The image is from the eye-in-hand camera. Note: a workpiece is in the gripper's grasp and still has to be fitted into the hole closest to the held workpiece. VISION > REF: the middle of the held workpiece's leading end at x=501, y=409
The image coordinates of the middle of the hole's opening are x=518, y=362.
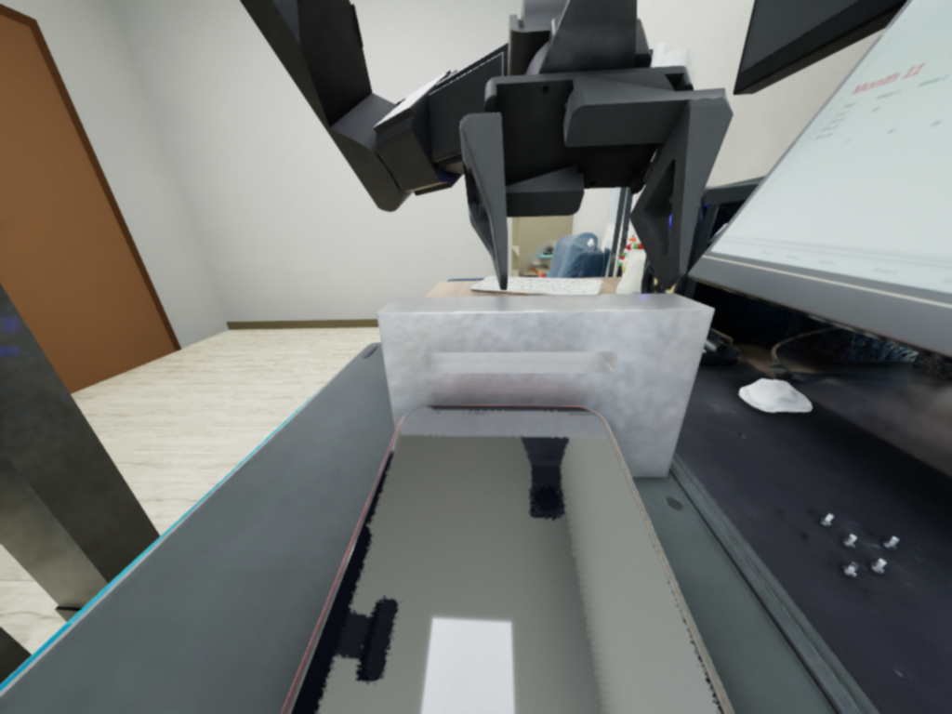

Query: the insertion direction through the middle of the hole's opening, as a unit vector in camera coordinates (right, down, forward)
[0.05, -0.40, 0.92]

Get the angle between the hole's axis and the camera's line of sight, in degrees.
24.8

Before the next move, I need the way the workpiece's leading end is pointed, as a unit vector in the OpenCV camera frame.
[0.04, -0.51, 0.86]

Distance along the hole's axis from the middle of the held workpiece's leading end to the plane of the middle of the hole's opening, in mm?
9 mm

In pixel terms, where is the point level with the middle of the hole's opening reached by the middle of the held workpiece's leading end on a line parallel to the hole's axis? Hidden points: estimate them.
x=500, y=398

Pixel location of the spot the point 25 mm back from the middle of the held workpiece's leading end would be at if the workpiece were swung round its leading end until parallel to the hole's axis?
x=503, y=451

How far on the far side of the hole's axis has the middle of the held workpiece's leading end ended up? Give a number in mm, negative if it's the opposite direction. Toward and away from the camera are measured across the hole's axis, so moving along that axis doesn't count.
+16

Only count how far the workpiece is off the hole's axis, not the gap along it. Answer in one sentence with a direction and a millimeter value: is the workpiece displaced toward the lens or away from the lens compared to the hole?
It is displaced 16 mm away from the lens.

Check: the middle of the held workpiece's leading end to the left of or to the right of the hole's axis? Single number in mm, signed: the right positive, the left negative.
-9

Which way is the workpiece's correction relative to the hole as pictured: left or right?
Right

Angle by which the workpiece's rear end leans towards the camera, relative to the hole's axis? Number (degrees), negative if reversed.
-7.6

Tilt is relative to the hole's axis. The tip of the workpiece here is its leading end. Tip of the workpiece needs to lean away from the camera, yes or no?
Yes
